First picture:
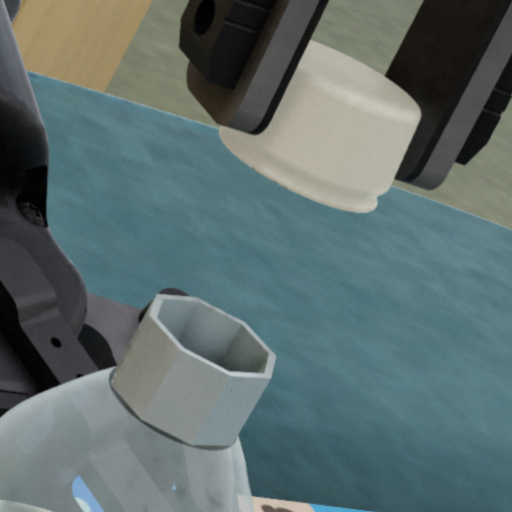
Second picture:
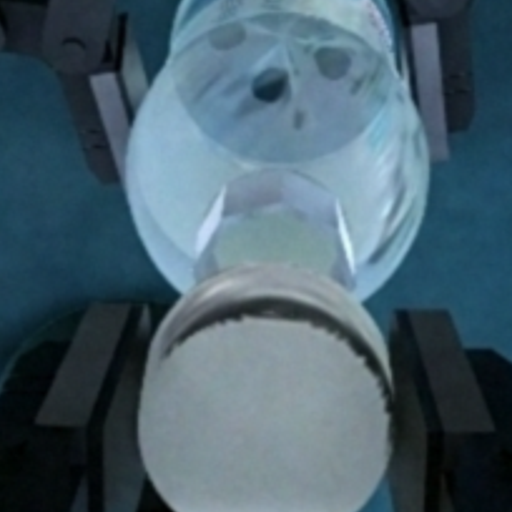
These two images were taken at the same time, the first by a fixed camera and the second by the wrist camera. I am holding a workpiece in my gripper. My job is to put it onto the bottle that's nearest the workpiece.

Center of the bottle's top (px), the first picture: (213, 335)
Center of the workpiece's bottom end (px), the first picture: (296, 169)
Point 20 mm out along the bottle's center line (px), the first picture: (265, 243)
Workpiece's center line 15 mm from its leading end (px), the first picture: (335, 93)
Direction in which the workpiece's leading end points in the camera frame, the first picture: [-0.45, 0.85, 0.29]
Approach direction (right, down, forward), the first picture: [-0.48, 0.79, 0.38]
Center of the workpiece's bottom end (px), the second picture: (268, 369)
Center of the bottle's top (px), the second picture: (274, 278)
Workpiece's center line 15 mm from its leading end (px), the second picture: (267, 419)
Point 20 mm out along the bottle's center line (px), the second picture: (271, 338)
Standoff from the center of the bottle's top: 33.8 mm
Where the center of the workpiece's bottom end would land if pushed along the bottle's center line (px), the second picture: (273, 263)
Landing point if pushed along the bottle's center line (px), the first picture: (208, 327)
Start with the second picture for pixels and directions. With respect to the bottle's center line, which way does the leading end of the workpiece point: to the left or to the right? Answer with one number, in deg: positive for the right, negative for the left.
-1
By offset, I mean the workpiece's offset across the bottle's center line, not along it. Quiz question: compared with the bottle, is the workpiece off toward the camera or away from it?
Toward it
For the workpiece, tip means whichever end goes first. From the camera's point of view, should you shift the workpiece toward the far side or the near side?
The far side
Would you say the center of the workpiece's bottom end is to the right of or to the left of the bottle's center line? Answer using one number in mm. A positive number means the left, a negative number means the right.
0.3
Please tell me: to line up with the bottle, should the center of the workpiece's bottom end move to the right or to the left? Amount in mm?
Right, 0.3 mm
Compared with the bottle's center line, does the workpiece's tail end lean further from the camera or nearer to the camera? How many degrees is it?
Nearer, 6°
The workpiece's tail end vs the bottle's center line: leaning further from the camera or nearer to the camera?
Nearer
